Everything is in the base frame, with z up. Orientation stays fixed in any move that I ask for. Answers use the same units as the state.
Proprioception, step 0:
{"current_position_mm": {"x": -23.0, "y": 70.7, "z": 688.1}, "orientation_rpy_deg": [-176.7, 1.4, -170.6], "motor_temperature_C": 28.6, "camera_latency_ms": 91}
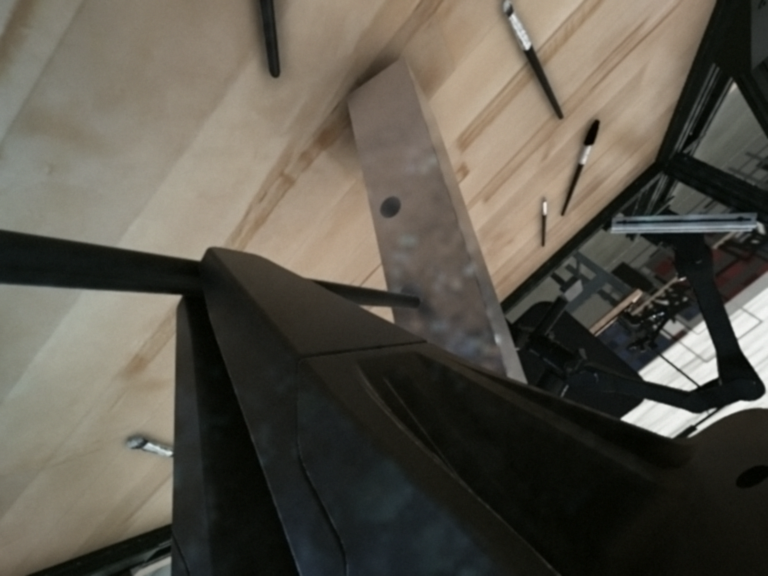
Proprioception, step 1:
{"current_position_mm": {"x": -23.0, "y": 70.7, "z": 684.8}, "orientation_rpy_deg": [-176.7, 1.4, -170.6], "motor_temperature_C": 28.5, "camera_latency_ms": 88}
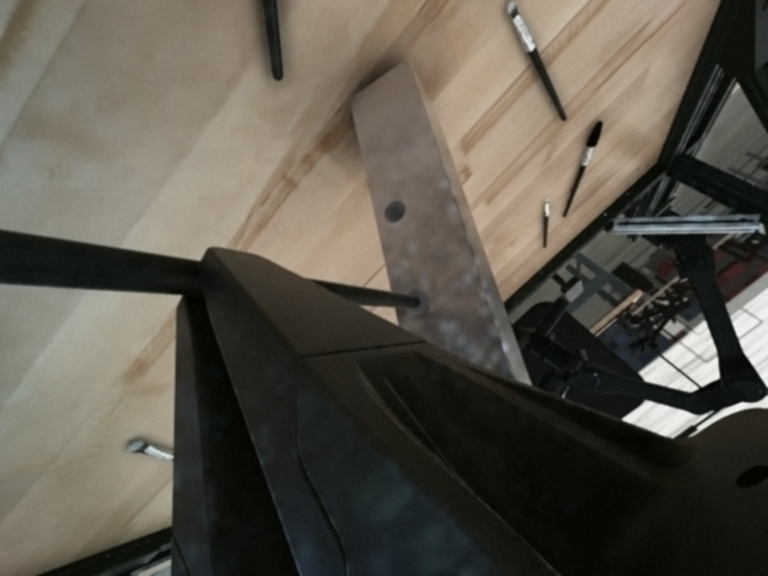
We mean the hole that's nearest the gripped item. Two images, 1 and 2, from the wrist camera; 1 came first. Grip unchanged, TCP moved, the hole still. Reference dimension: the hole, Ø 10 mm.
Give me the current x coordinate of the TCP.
-23.0 mm

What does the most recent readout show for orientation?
[-176.7, 1.4, -170.6]

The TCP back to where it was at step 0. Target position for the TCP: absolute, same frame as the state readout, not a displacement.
{"x": -23.0, "y": 70.7, "z": 688.1}
